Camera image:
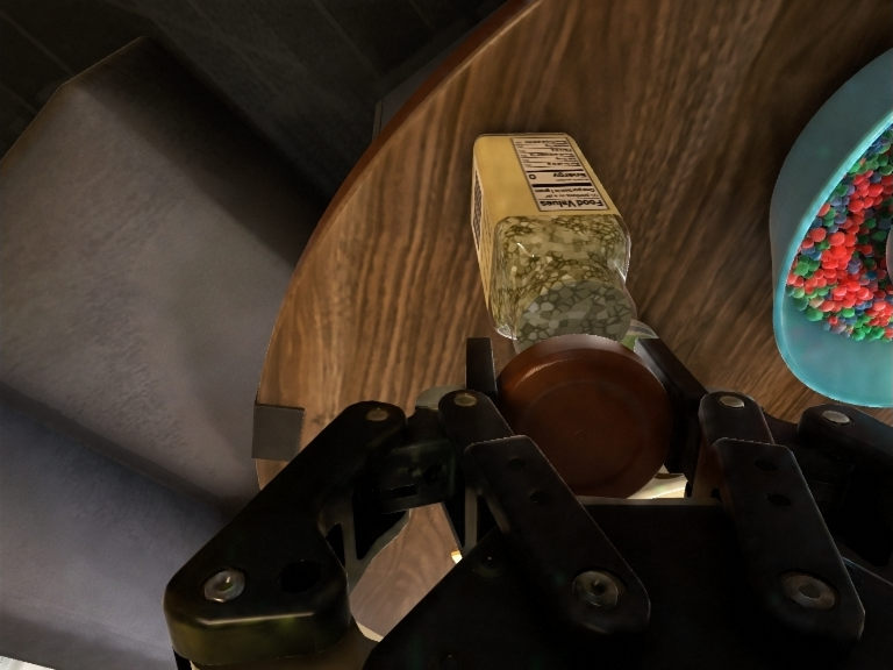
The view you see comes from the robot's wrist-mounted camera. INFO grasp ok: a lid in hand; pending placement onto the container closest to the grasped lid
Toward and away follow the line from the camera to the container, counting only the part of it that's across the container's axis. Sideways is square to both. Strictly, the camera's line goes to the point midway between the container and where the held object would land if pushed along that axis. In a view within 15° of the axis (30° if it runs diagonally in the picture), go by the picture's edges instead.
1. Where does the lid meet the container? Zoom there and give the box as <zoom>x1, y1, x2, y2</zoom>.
<zoom>440, 200, 790, 550</zoom>
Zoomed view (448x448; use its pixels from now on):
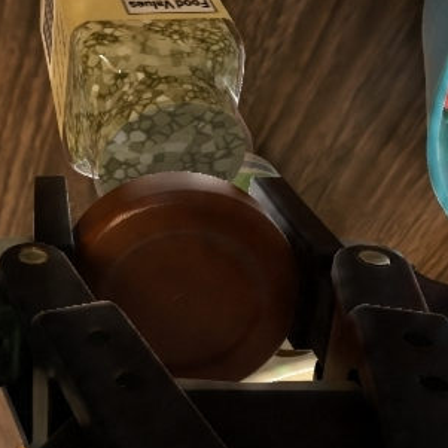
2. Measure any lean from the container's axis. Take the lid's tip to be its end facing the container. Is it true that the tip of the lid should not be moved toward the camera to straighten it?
No
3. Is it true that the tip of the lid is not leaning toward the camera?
Yes
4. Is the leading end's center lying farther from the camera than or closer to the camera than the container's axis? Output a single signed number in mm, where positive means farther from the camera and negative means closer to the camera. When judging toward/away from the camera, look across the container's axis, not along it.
1.5
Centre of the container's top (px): (172, 166)
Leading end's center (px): (170, 274)
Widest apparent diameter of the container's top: 165 px
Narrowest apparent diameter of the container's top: 117 px
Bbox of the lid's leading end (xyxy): [60, 170, 284, 367]
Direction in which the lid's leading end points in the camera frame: [0.04, -0.33, 0.94]
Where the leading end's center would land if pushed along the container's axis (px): (141, 182)
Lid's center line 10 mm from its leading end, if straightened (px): (183, 313)
